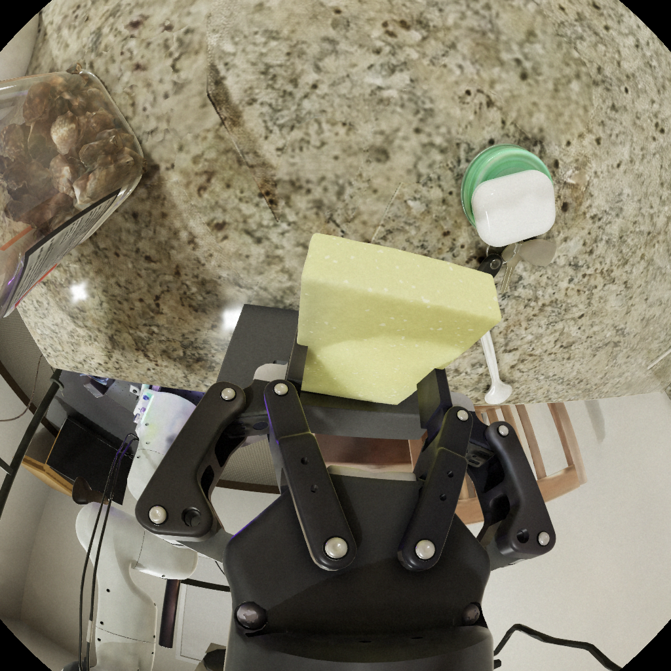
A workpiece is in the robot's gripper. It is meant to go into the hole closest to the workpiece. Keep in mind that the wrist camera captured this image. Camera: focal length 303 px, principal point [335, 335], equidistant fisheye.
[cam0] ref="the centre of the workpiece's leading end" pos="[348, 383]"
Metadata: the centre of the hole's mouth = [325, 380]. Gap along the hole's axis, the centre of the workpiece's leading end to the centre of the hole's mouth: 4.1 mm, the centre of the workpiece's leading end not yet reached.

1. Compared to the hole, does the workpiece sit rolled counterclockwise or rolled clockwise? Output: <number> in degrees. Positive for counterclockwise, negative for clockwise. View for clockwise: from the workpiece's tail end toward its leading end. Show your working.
Across its leading end, its midline runs from [296, 374] to [398, 391]
Matched to the hole, that would run from [296, 378] to [398, 387]
So it's rolled about 4° clockwise
=> -4

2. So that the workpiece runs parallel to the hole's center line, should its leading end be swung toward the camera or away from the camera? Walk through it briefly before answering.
If it were straight, the workpiece would be seen about 41° from end-on
It's seen about 21° from end-on
Its tail end leans 41 - 21 = 20° toward the camera, so its leading end points away from the camera
=> toward

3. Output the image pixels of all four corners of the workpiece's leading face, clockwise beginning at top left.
[299, 360], [398, 377], [397, 405], [294, 389]

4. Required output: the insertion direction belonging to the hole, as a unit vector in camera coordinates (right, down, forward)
[-0.17, 0.73, 0.66]

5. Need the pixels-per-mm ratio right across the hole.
1.5

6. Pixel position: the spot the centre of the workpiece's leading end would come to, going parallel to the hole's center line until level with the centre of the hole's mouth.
[347, 387]
